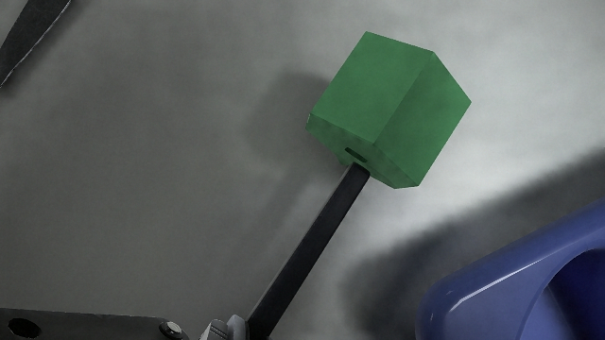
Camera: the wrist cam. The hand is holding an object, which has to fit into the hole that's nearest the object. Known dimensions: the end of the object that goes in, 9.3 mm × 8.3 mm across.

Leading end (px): (362, 166)
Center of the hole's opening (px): (355, 155)
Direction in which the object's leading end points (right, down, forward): [0.55, -0.83, 0.06]
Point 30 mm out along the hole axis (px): (315, 216)
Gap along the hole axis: 2.2 mm
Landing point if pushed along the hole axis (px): (365, 162)
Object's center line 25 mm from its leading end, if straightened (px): (328, 217)
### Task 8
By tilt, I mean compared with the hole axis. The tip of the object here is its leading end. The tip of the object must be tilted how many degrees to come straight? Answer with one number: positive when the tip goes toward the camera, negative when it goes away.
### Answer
-2.3°
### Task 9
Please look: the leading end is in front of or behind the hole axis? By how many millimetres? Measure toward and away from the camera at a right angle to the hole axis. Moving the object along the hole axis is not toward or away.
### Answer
1.7 mm behind
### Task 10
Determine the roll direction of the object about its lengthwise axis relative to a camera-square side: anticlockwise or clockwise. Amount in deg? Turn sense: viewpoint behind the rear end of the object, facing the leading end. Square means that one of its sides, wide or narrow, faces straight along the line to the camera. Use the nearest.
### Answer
13.1° clockwise
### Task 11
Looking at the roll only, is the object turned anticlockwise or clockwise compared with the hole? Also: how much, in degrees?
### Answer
5.8° clockwise
